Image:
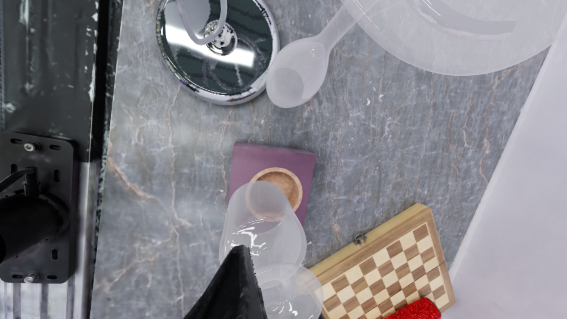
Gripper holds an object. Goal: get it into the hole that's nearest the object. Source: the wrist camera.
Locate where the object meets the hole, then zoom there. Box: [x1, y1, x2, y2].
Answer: [160, 99, 380, 319]
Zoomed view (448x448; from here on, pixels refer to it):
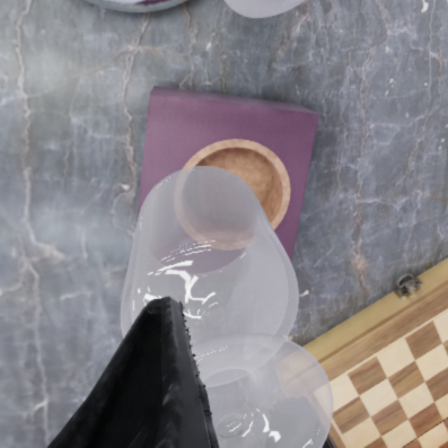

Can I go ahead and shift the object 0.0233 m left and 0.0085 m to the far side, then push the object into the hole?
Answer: Not yet. That move goes the wrong way. Move the object 0.0233 m right and 0.0085 m to the far side. Then push it straight in.

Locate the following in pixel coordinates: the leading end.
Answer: [201, 223]

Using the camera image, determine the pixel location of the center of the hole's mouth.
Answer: [233, 196]

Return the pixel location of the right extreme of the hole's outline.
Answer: [282, 182]

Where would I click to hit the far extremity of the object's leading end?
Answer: [215, 273]

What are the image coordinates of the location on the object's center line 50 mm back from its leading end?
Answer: [209, 280]

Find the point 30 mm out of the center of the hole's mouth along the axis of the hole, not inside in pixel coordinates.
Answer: [241, 216]

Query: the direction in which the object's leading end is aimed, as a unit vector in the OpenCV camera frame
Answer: [-0.21, -0.22, 0.95]

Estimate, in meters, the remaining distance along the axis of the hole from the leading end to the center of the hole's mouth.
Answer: 0.0401 m

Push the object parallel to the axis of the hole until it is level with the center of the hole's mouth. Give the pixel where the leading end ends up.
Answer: [197, 194]

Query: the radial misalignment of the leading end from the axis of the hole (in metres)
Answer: 0.0249 m
